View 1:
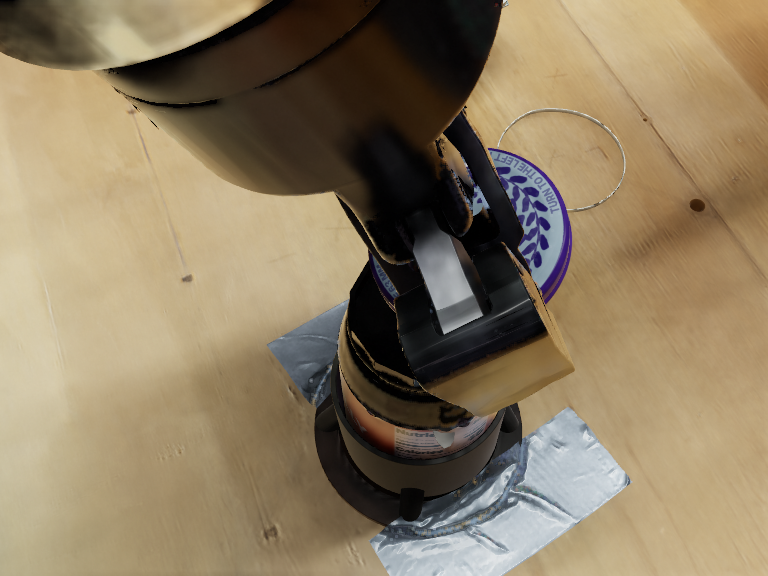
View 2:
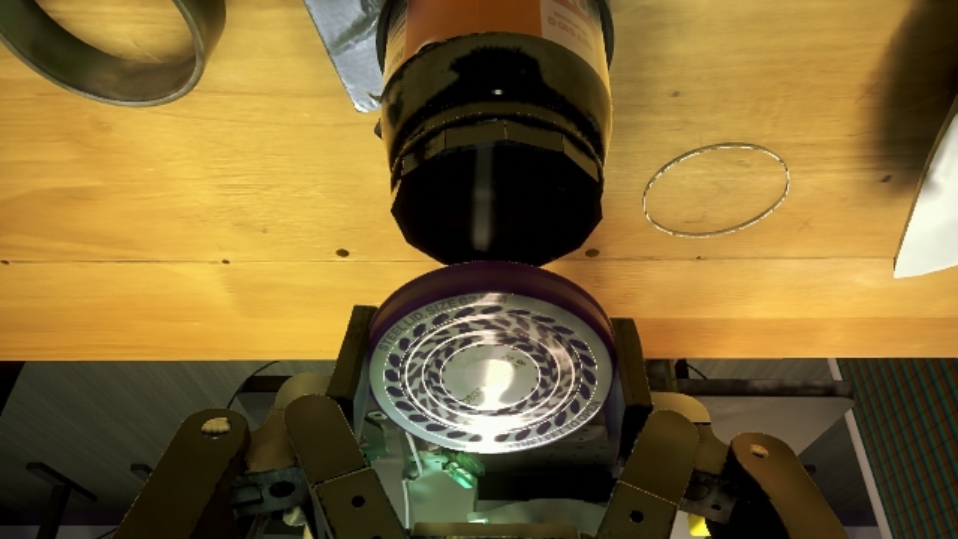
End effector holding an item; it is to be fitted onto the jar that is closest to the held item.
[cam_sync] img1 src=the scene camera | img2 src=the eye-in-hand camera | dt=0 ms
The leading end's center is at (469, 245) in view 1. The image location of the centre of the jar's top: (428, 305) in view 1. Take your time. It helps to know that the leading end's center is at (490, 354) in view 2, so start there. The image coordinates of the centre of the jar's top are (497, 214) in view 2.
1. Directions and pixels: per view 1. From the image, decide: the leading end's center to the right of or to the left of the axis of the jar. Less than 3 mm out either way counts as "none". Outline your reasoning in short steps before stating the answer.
Leading end at (469, 245), jar at (428, 305)
Gap along the axis ≈ 37.8 mm
Pushed straight on, it lands at (460, 299)
Its miss has a component of 31.6 px to the right
Scale that way ≈ 2.71 px/mm
Offset = 31.6 / 2.71 = 11.7 mm
=> right
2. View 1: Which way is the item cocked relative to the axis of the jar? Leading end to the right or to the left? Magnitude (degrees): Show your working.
Leading end at (469, 245)
10 mm back along its center line: (464, 232)
If it were straight, that would be at (471, 228)
The difference has a component of 7.2 px to the left
At about 3.15 px/mm, that's 7.2 / 3.15 = 2.3 mm
Its back end leans asin(2.3 / 10) = 13° that way, so its leading end points to the right
=> right, 13 degrees
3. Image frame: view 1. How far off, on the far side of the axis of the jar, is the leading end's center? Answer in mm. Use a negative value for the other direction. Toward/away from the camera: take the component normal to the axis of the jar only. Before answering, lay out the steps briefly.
View 1: leading end at (469, 245), jar at (428, 305)
View 2: leading end at (490, 354), jar at (497, 214)
Let g be the gap along the axis, d the offset away from view 1's camera, and s the offset to the right in view 1
s ≈ 11.7 mm
In view 1 it looks 20.9 mm out along the axis: 0.47 g + 0.88 d - 0.04 s = 20.9
In view 2 it looks 37.1 mm out along the axis: 0.78 g + 0.32 d + 0.53 s = 37.1
Solving: g = 38.0 mm, d = 4.0 mm
=> 4.0
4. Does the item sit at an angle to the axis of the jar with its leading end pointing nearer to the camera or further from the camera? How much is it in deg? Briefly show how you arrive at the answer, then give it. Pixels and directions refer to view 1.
Leading end at (469, 245)
10 mm back along its center line: (464, 232)
If it were straight, that would be at (471, 228)
The difference has a component of 3.6 px nearer to the camera
At about 2.62 px/mm, that's 3.6 / 2.62 = 1.4 mm
Its back end leans asin(1.4 / 10) = 8° that way, so its leading end points further from the camera
=> further, 8 degrees
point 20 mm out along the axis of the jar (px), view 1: (430, 278)
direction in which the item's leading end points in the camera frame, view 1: [0.26, 0.38, 0.89]
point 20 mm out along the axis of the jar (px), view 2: (498, 273)
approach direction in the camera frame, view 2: [0.00, -0.83, 0.56]
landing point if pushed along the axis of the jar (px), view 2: (489, 240)
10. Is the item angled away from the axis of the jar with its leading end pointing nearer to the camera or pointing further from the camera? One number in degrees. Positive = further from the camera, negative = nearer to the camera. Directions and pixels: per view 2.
15
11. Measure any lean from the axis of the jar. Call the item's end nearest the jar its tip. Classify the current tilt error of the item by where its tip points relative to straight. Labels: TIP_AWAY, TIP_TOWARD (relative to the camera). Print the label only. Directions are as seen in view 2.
TIP_AWAY
